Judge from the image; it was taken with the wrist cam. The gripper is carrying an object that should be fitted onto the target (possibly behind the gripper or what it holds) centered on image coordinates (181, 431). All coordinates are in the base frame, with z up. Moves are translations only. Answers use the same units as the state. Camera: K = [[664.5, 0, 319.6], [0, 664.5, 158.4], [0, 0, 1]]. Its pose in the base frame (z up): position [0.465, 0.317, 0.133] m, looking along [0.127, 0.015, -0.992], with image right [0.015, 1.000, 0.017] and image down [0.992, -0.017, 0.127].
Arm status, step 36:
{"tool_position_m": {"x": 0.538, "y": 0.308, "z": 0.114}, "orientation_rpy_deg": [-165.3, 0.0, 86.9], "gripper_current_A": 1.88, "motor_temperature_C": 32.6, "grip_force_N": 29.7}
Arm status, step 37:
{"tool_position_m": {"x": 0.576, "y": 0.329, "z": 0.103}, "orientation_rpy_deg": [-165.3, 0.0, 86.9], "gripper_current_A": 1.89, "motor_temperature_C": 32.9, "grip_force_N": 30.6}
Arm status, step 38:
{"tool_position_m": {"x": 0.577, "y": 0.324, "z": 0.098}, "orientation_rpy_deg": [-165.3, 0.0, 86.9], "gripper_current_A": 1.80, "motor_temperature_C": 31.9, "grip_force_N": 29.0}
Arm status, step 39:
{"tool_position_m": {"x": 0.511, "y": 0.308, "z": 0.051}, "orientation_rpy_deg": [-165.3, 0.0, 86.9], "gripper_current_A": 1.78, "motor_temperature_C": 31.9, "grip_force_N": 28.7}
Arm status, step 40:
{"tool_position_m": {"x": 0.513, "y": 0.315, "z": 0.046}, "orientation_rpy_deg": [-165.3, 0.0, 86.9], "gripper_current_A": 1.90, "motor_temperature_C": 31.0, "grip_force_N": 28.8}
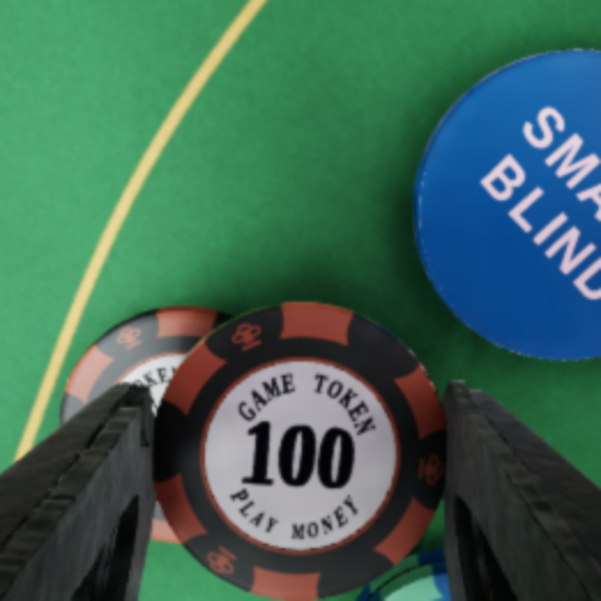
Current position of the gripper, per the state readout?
{"x": 0.513, "y": 0.315, "z": 0.046}
